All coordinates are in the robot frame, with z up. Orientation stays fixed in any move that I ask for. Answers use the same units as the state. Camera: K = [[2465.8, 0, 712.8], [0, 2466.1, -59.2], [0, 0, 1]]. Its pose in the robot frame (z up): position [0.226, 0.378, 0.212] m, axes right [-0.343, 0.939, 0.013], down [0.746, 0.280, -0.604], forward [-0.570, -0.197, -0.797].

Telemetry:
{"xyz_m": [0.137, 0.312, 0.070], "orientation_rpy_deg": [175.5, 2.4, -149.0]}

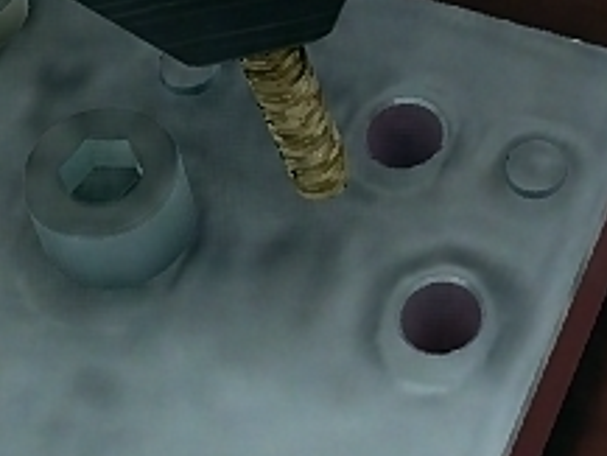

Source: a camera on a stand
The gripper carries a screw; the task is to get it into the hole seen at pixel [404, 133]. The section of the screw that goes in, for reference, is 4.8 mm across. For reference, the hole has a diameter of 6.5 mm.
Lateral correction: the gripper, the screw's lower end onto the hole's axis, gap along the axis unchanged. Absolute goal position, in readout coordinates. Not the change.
[0.128, 0.315, 0.070]

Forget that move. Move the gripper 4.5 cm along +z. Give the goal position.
[0.137, 0.312, 0.115]
